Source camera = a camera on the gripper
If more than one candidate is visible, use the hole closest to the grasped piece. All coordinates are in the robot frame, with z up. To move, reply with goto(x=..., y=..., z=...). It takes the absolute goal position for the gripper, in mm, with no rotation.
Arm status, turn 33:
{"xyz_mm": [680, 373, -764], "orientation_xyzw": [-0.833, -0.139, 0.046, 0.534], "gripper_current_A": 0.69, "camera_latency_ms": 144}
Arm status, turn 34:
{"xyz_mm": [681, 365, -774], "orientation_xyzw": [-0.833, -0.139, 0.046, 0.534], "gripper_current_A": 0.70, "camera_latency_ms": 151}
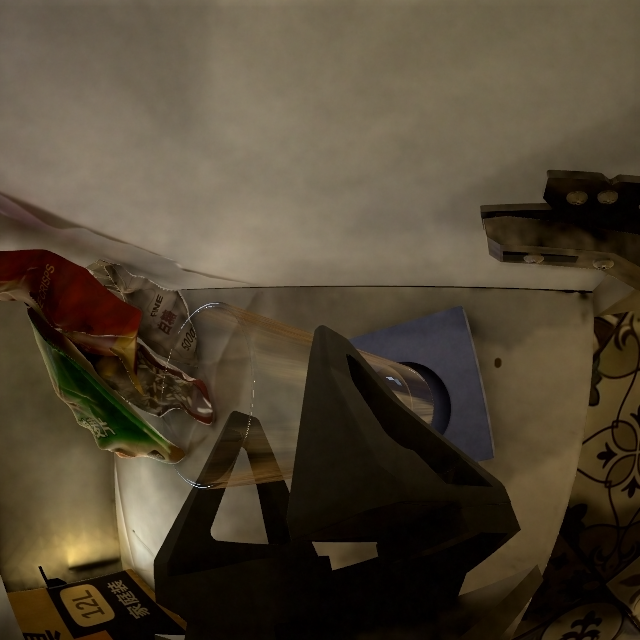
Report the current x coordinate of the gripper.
681 mm

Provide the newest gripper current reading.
0.70 A

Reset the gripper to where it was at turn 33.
goto(x=680, y=373, z=-764)

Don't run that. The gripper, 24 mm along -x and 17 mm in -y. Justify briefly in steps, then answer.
Now at [681, 365, -774]
Move by [-24, -17, 0]
x: 681 - 24 = 657
y: 365 - 17 = 348
z: -774 + 0 = -774
Final answer: goto(x=657, y=348, z=-774)
